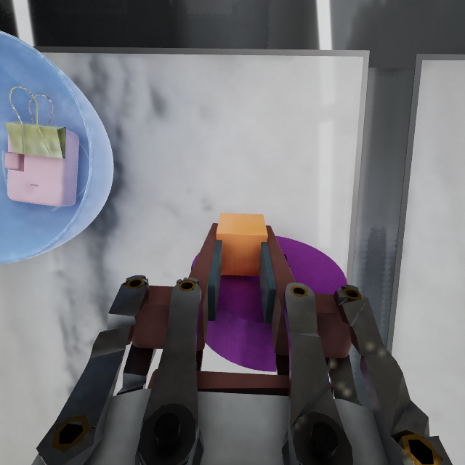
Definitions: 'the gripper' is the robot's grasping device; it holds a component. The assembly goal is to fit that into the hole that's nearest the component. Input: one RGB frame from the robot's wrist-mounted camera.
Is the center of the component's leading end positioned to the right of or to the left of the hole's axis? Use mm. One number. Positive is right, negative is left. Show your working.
Leading end at (239, 262), hole at (266, 266)
Gap along the axis ≈ 2.1 mm
Pushed straight in, it lands at (239, 264)
Its miss has a component of 27.1 px left
Scale that way ≈ 1.58 px/mm
Offset = 27.1 / 1.58 = 17.2 mm
Answer: -17.2
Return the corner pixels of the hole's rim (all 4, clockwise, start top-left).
(243, 252), (285, 254), (295, 282), (244, 280)
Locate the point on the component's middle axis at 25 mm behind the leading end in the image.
(241, 226)
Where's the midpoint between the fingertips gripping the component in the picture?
(240, 241)
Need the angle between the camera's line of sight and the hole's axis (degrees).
57°
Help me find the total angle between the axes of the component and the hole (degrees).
1°
